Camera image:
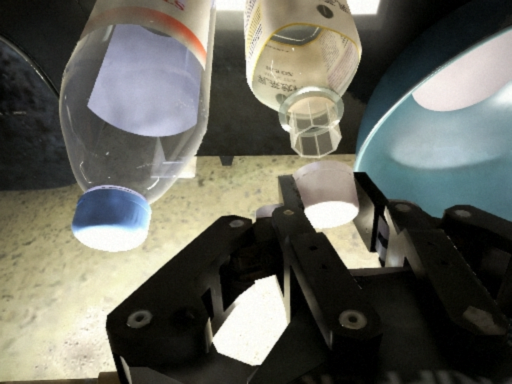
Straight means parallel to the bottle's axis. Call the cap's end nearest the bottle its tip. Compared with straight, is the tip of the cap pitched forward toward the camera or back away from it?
The tip is pitched forward toward the camera.
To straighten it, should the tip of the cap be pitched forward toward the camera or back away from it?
The tip should be pitched back away from the camera.
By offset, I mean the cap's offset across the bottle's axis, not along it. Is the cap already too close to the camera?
No
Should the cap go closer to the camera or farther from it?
Closer
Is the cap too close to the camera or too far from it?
Too far
